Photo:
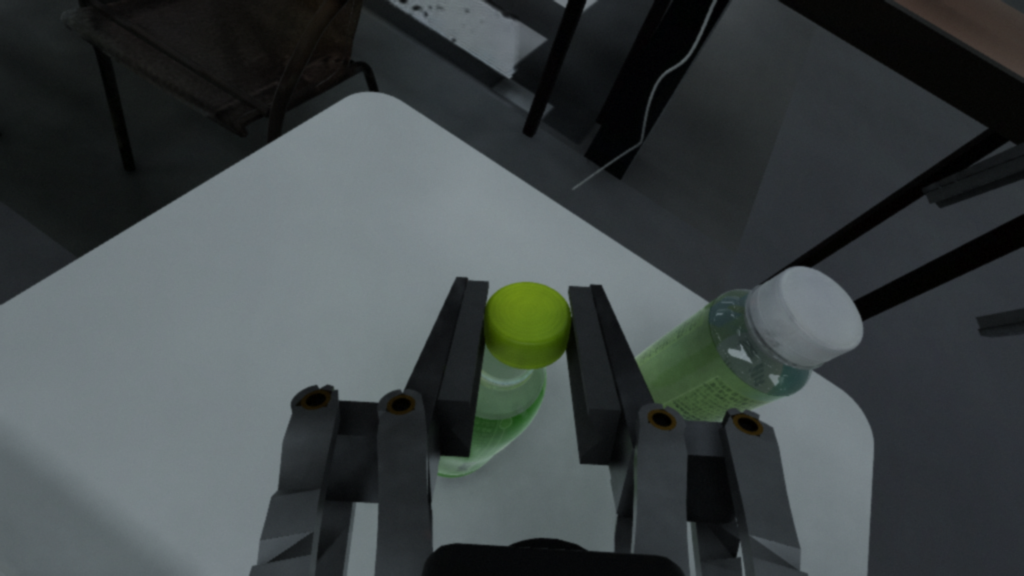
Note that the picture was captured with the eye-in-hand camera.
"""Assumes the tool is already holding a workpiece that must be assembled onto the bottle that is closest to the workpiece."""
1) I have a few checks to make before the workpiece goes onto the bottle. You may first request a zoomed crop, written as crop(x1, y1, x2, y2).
crop(400, 230, 590, 420)
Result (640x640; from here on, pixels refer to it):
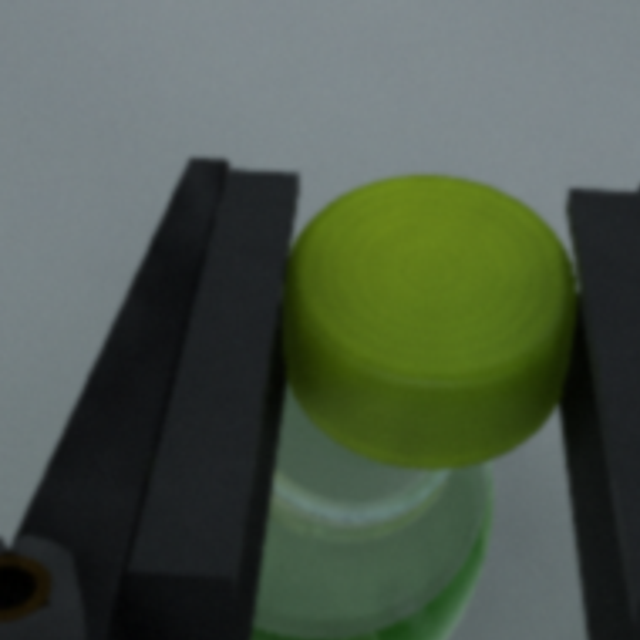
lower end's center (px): (425, 351)
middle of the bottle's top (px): (371, 363)
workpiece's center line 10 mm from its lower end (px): (430, 289)
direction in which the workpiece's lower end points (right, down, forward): [-0.03, 0.71, 0.70]
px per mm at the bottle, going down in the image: 7.9
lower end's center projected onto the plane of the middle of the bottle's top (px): (389, 402)
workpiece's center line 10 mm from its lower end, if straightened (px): (454, 311)
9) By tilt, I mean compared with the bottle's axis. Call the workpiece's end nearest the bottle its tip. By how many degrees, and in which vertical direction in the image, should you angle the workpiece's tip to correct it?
14° up
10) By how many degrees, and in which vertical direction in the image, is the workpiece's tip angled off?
14° down
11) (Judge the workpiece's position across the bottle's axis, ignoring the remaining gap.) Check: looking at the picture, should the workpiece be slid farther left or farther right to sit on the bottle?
Farther left
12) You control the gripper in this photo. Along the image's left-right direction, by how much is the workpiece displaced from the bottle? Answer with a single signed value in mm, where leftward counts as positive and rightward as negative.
-2 mm
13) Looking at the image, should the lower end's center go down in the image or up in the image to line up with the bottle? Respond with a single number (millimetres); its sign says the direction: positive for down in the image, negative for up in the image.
-5
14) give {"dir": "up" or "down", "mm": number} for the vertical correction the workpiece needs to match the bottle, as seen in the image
{"dir": "up", "mm": 5}
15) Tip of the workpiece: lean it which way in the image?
Left
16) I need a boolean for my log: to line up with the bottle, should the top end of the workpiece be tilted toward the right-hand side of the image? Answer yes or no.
yes
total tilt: 20°
